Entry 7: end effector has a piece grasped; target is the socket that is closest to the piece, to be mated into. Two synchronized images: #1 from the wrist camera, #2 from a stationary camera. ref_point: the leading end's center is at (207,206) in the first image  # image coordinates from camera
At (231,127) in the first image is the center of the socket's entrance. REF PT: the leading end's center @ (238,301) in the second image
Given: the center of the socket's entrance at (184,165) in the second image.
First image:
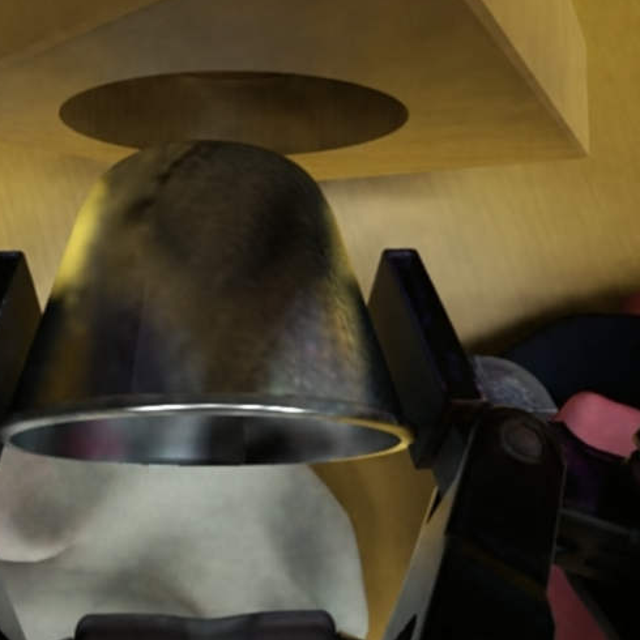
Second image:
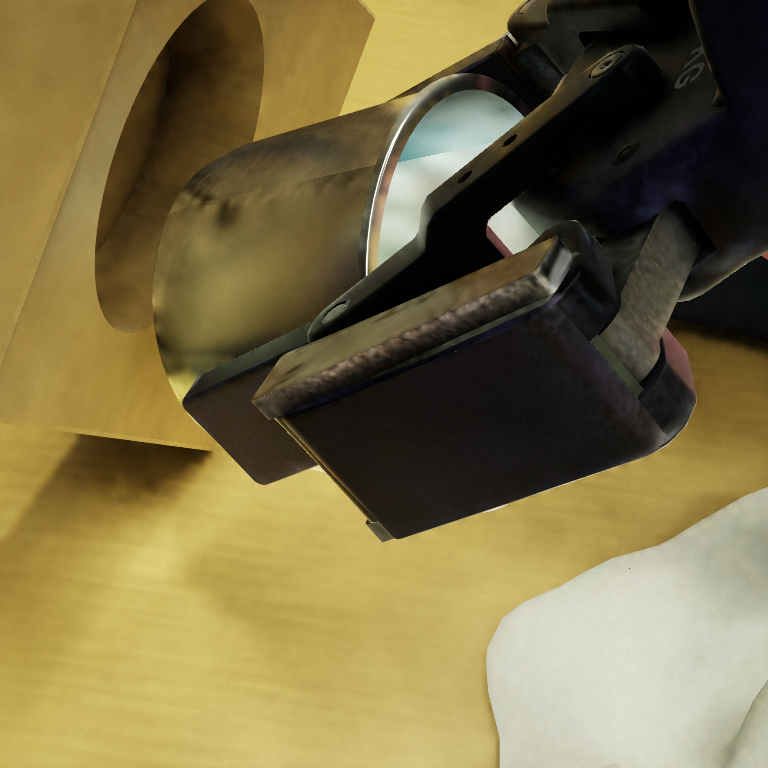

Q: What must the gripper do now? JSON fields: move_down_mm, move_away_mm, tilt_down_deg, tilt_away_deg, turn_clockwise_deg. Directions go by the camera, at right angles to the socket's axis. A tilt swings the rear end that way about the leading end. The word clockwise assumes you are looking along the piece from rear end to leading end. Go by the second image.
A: {"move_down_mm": -21.1, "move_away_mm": -15.6, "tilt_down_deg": 18, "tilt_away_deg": 20, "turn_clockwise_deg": 0}
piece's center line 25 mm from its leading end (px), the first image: (206,300)
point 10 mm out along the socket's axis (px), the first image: (230,175)
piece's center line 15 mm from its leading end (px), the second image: (300,299)
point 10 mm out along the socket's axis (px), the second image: (230,182)
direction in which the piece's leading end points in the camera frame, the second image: [-0.84, 0.00, 0.53]
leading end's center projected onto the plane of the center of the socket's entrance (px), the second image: (174,277)
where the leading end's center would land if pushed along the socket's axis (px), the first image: (207,150)

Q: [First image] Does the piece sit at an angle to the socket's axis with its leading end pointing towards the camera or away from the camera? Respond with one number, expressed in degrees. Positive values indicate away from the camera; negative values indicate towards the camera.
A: 27

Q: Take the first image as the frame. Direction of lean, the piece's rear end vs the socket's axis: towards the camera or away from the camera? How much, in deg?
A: 27° towards
